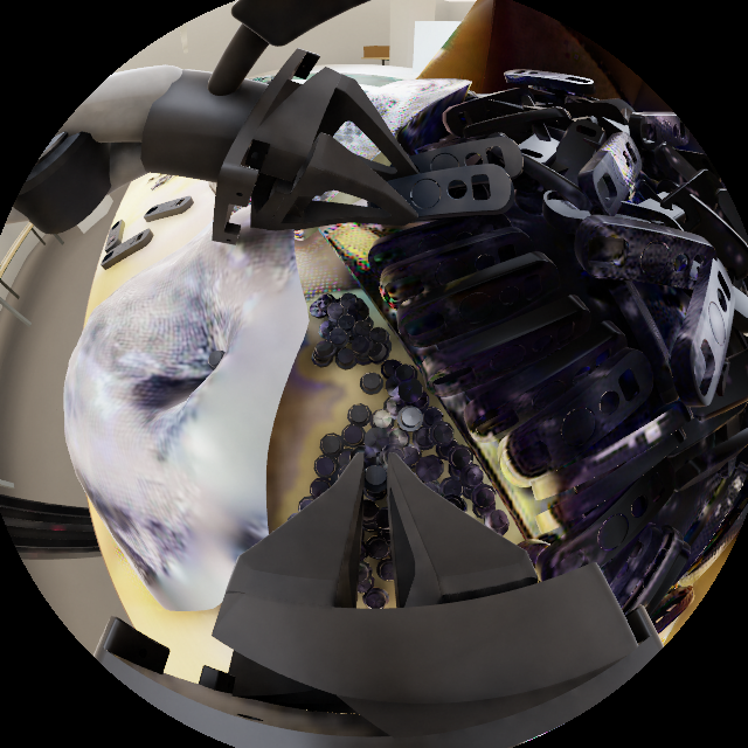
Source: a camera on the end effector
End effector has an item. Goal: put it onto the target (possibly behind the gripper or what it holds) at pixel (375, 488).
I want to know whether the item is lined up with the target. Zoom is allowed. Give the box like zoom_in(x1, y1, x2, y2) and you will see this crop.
zoom_in(340, 410, 460, 530)
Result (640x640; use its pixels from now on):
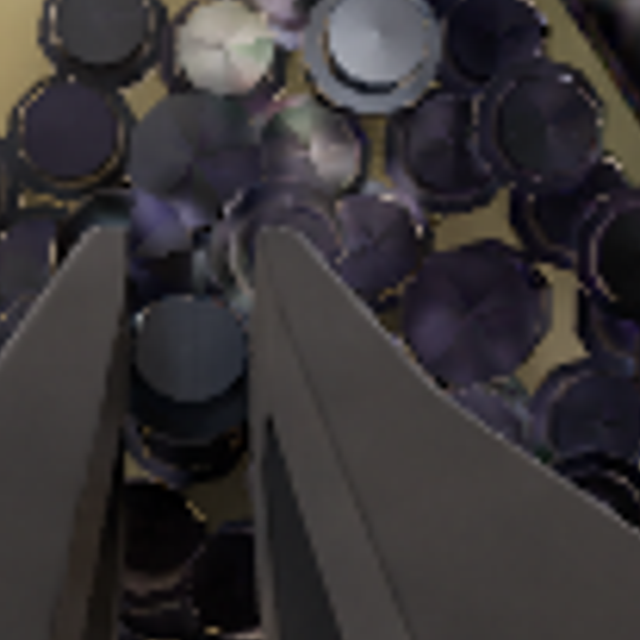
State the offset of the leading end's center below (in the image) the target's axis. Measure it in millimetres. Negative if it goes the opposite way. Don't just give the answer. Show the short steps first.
Leading end at (187, 371), target at (187, 418)
Gap along the axis ≈ 10.2 mm
Pushed straight on, it lands at (188, 373)
Its miss has a component of 45.8 px up in the image
Scale that way ≈ 10.98 px/mm
Offset = 45.8 / 10.98 = 4.2 mm
So: -4.2
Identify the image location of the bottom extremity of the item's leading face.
(188, 445)
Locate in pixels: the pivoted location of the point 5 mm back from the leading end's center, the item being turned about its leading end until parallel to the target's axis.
(187, 370)
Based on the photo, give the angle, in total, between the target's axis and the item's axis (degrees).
21°
